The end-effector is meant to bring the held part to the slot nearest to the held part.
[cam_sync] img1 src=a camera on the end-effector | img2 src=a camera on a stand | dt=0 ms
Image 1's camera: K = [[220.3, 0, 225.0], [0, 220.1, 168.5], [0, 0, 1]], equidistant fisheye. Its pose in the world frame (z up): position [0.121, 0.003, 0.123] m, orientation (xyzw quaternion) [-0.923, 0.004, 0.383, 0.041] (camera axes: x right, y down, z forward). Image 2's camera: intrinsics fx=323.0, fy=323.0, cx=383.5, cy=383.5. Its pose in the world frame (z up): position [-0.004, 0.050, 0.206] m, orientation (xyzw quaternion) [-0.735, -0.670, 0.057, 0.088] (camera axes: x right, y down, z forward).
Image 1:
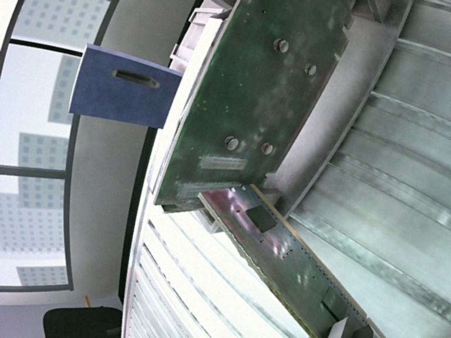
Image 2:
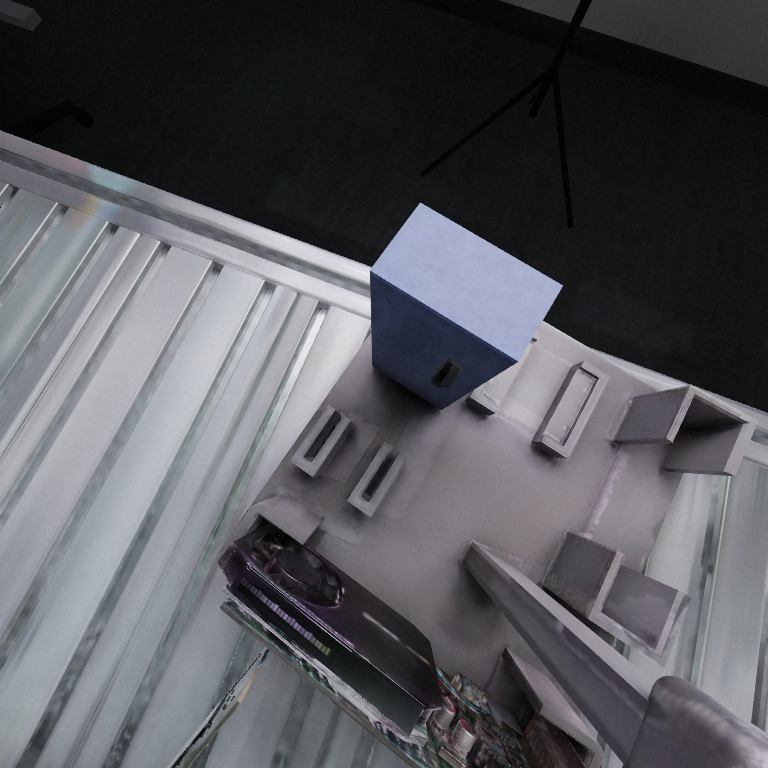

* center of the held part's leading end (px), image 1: [229, 188]
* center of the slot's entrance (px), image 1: [137, 78]
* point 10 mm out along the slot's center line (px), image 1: [139, 81]
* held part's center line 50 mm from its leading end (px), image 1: [324, 301]
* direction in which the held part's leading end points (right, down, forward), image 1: [-0.58, -0.69, 0.44]
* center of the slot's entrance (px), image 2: [445, 376]
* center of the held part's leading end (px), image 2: [260, 664]
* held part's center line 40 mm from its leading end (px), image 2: [189, 751]
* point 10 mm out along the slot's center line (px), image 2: [433, 395]
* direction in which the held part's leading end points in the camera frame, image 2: [0.64, -0.77, 0.02]
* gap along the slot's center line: 130.1 mm
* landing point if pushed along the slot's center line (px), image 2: [443, 376]
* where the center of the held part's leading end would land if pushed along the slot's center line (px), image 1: [139, 79]
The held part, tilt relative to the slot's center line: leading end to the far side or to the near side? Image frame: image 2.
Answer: near side
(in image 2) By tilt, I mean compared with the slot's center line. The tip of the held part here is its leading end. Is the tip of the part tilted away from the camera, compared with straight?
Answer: No
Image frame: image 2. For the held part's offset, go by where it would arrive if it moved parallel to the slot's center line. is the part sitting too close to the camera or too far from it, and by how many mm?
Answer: too far from the camera, 2.1 mm
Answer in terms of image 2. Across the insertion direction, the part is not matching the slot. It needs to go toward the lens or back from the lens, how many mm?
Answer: Toward the lens, 2.1 mm.
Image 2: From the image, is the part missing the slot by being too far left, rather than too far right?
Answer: Yes
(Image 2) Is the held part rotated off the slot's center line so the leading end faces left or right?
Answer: right
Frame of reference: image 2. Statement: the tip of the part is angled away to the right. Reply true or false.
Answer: true
